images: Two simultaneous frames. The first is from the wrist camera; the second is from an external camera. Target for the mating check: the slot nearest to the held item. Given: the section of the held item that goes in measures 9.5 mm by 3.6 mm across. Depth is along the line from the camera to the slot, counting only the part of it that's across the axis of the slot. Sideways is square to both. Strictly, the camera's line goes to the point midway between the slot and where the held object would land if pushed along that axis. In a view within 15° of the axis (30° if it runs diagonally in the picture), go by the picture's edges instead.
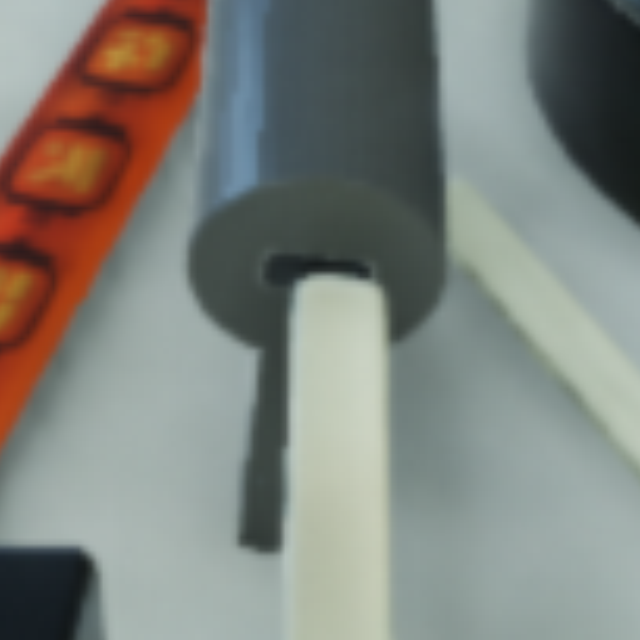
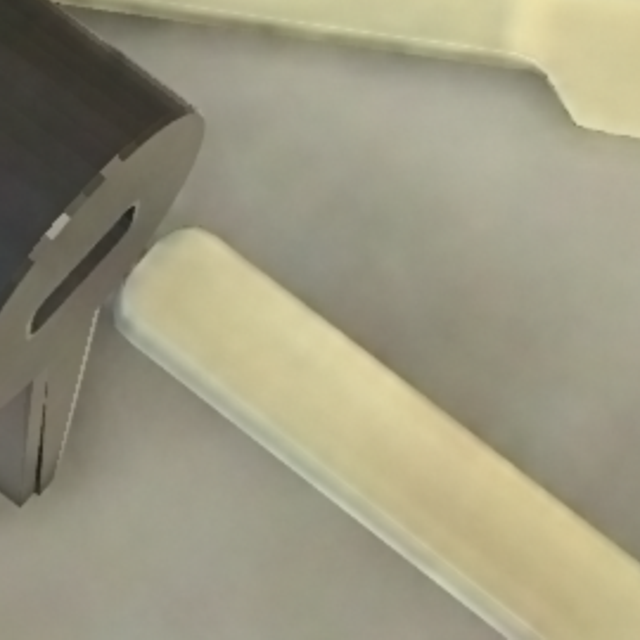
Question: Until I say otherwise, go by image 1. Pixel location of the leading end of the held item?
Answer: (338,282)
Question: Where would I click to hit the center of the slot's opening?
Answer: (316,274)
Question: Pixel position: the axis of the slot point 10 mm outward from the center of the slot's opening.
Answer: (315,345)
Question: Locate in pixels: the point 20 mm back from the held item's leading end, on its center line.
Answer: (338,447)
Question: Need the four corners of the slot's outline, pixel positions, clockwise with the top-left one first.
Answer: (267,251), (372,263), (365,296), (261,285)
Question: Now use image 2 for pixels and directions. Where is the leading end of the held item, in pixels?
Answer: (141,262)
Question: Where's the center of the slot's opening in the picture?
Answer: (83,269)
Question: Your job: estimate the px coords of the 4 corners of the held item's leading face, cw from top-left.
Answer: (185,208), (176,225), (96,317), (104,300)
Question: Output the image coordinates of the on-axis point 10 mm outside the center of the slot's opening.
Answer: (195,352)
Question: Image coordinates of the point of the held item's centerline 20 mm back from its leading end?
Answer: (364,436)
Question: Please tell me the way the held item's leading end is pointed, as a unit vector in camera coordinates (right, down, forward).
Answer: [-0.79, -0.61, 0.02]
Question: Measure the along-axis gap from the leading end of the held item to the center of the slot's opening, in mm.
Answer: 3
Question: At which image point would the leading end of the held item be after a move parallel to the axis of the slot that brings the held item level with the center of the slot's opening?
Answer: (104,235)
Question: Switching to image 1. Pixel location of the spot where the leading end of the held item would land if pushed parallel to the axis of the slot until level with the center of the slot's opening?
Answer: (339,259)
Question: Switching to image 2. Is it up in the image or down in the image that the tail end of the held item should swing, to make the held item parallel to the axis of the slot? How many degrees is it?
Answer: 1° up
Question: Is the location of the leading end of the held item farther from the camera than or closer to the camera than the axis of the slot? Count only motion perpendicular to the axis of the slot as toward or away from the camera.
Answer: closer
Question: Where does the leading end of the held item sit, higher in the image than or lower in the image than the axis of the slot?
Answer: higher
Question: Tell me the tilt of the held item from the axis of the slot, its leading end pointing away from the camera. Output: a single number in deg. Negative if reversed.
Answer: -6
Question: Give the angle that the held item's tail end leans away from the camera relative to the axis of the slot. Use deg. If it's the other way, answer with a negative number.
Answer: +6
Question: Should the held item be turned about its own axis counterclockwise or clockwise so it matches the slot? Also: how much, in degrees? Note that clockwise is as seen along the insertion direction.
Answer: 0°
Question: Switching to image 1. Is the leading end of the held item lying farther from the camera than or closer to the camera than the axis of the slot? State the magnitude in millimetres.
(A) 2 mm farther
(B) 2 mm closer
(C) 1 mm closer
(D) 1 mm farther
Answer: B
